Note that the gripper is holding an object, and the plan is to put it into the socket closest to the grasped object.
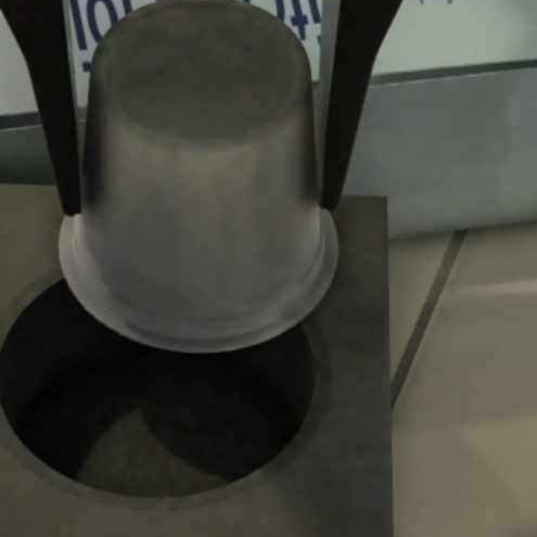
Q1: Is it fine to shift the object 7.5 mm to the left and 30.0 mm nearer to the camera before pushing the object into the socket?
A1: Yes. It's already straight, so go ahead.
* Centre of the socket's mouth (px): [156, 372]
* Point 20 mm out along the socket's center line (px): [156, 297]
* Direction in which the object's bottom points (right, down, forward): [-0.07, 0.64, 0.76]

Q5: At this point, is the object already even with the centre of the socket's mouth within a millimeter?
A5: Yes
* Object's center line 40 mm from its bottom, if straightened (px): [200, 90]
